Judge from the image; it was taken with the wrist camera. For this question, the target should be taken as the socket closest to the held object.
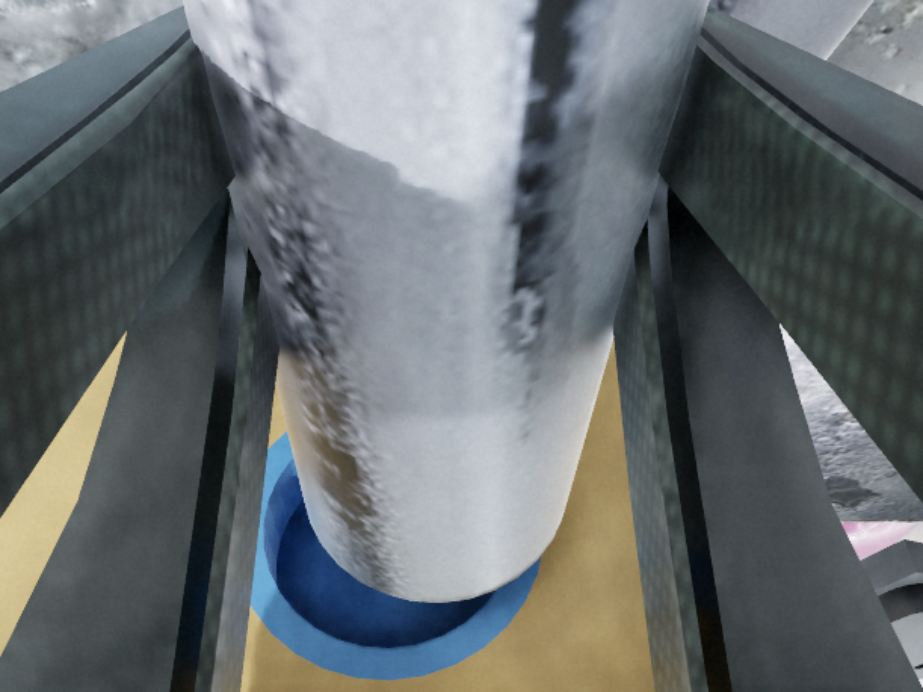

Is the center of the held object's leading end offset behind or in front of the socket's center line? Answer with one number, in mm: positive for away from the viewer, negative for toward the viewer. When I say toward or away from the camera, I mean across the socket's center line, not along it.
-1
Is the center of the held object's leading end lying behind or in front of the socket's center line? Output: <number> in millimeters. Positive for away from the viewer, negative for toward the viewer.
-1
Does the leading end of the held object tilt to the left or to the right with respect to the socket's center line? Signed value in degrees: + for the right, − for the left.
0
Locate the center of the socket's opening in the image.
(390, 520)
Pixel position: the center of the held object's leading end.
(435, 474)
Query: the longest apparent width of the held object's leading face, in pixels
263
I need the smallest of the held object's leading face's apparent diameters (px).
236
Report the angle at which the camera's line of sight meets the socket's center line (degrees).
25
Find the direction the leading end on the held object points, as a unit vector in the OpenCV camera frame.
[-0.02, 0.61, 0.79]
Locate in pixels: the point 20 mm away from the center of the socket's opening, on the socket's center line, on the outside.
(384, 446)
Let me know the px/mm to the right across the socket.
7.4
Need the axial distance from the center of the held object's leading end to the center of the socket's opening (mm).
14
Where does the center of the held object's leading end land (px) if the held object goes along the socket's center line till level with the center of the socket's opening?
(434, 525)
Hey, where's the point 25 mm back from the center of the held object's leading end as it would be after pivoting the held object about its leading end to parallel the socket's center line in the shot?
(437, 353)
